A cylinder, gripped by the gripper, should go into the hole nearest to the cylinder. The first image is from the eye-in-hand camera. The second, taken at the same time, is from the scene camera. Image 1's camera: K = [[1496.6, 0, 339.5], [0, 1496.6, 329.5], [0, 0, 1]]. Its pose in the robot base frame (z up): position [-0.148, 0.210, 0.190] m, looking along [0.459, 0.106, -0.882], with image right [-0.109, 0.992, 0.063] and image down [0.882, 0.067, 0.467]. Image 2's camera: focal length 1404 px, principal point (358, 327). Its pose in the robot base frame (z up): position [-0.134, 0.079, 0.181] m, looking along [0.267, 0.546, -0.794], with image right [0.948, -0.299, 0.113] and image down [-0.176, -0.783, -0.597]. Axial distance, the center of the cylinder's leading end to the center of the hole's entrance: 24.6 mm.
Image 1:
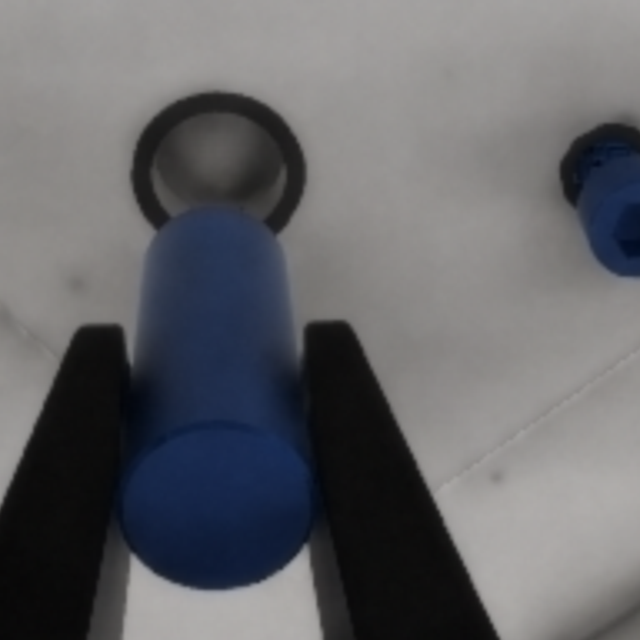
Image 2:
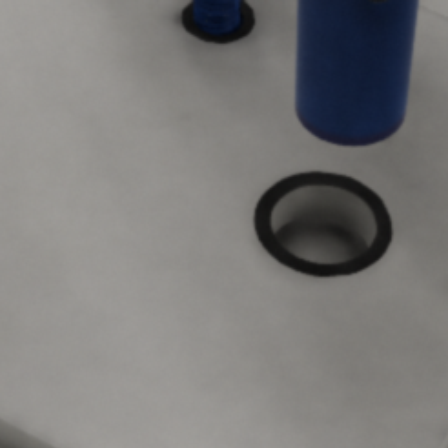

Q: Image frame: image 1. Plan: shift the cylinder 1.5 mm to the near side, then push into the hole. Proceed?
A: No. Tilt the cylinder's back end 3 degrees to the far side, pivoting on its leading end. Then make that move, and slide it straight in.
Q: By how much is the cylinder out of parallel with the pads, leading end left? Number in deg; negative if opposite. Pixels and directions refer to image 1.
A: 0
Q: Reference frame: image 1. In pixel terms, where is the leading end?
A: (215, 272)
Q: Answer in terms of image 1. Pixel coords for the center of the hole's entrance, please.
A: (218, 175)
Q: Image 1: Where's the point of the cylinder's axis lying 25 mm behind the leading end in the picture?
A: (218, 371)
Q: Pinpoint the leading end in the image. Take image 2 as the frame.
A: (350, 108)
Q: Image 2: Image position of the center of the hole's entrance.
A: (324, 222)
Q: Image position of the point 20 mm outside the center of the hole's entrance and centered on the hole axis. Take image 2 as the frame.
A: (336, 132)
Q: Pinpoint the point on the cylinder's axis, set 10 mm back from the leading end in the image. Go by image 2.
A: (353, 55)
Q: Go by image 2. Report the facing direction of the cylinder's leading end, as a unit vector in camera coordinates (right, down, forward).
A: [-0.05, 0.60, 0.80]
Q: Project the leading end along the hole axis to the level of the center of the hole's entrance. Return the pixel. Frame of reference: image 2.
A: (333, 221)
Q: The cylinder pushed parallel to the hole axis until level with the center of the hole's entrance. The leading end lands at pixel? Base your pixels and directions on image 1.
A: (217, 187)
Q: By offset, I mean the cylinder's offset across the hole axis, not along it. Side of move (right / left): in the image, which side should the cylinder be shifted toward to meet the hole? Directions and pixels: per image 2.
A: Left
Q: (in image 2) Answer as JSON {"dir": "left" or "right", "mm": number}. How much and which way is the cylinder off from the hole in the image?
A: {"dir": "right", "mm": 1.5}
